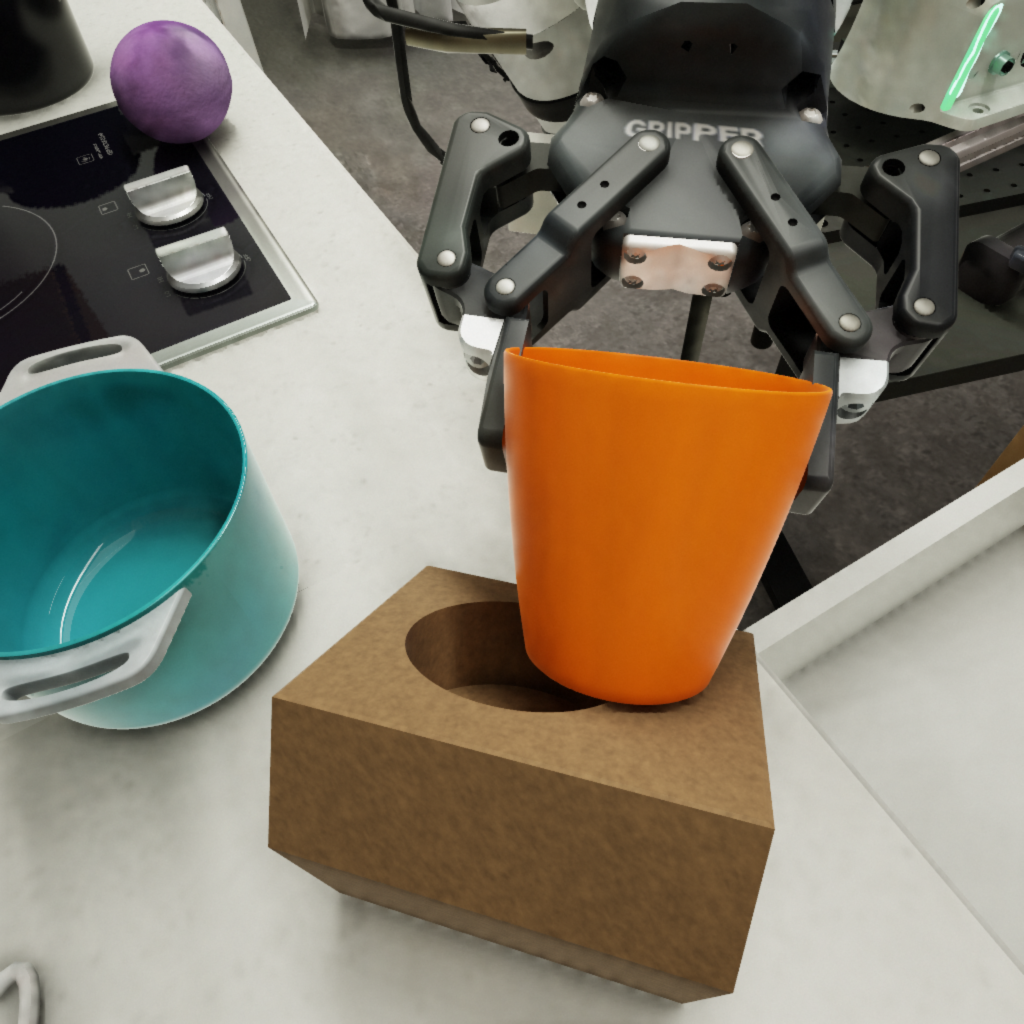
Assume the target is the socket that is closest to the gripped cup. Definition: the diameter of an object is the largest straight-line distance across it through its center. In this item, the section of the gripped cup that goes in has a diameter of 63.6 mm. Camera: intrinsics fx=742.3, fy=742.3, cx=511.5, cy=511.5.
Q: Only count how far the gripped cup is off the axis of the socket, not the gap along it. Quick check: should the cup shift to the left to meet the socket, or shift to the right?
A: It should shift to the left.
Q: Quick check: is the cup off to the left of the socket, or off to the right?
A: It's off to the right.
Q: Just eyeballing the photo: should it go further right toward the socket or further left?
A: It should go further left.
